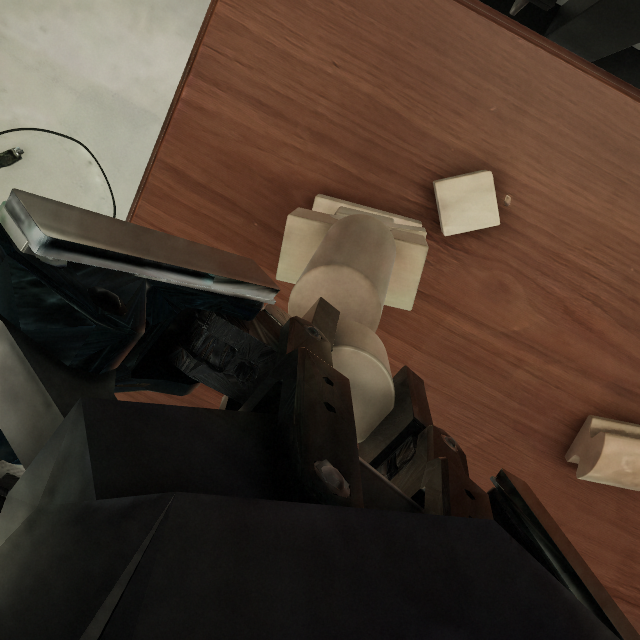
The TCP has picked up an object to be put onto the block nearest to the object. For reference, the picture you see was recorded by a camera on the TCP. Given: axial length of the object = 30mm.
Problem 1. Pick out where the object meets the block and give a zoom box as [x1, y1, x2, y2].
[190, 200, 450, 460]
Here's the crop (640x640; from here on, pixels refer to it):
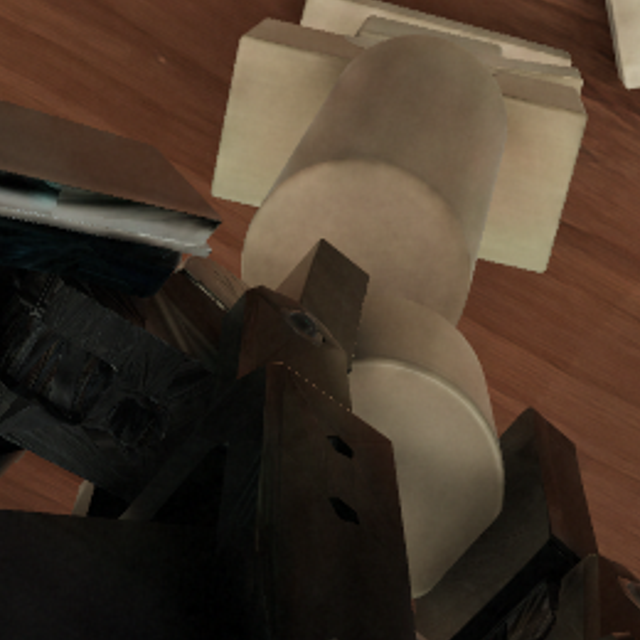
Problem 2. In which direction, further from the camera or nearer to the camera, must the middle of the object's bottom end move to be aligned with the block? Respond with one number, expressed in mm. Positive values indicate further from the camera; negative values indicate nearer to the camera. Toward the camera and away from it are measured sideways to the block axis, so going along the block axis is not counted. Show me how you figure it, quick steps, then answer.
Leading end at [374, 401], block at [354, 272]
Gap along the axis ≈ 13.8 mm
Pushed straight on, it lands at [382, 365]
Its miss has a component of 82.3 px further from the camera
Scale that way ≈ 6.95 px/mm
Offset = 82.3 / 6.95 = 11.8 mm
So: -11.8
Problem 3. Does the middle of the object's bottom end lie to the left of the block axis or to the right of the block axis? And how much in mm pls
6.8 mm right
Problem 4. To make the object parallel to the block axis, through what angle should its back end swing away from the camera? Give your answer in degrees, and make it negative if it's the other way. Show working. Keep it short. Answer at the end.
If it were straight, the object would be seen about 22° from end-on
It's seen about 17° from end-on
Its back end leans 22 - 17 = 5° nearer to the camera, so its leading end points further from the camera
So: 5
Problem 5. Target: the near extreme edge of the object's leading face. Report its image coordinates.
[402, 295]
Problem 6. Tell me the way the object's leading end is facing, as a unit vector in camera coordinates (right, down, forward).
[0.05, -0.23, 0.97]
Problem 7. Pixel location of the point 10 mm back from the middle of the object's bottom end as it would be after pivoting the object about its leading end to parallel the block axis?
[368, 430]
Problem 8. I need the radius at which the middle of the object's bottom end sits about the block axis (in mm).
13.7
